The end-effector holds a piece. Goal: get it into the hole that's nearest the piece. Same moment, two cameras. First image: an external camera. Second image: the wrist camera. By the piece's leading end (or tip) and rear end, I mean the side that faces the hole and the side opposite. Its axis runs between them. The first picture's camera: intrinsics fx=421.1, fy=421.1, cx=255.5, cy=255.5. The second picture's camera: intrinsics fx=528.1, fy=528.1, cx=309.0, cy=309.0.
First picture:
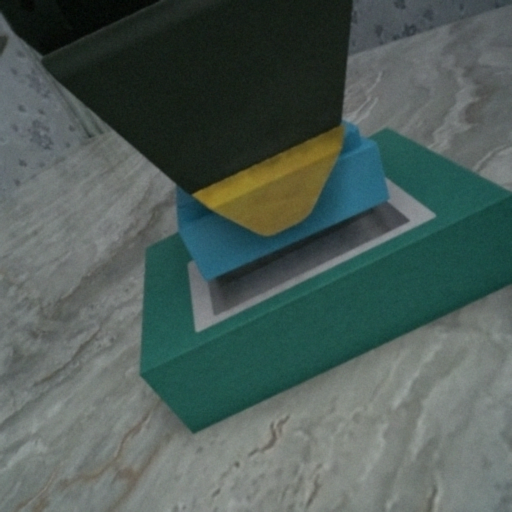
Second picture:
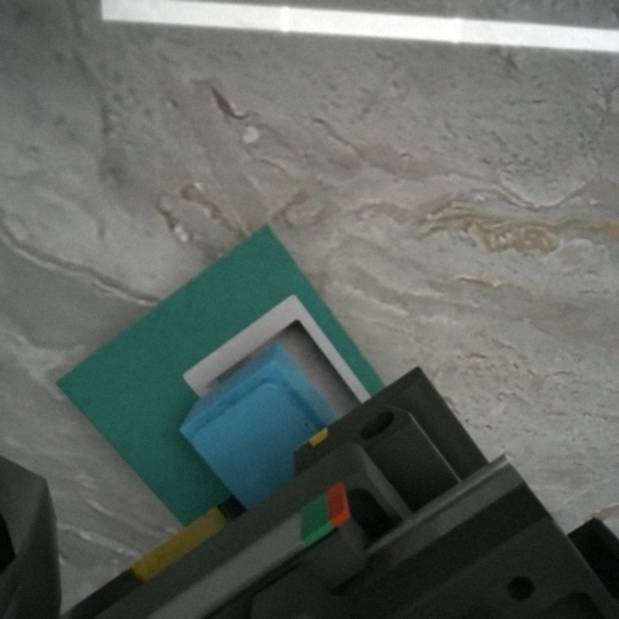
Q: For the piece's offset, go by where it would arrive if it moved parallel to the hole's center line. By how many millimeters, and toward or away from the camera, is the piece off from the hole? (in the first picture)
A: 6.0 mm away from the camera.

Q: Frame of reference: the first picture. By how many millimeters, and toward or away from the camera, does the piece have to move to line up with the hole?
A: 6.0 mm toward the camera.

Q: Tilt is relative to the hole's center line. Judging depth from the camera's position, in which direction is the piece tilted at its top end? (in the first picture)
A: Away from the camera's position

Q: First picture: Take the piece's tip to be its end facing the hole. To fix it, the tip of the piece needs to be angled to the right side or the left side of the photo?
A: It needs to be angled to the right side.

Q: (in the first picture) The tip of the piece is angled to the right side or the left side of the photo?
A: It is angled to the left side.

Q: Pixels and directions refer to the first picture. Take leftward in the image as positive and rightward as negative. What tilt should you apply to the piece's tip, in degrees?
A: -3°
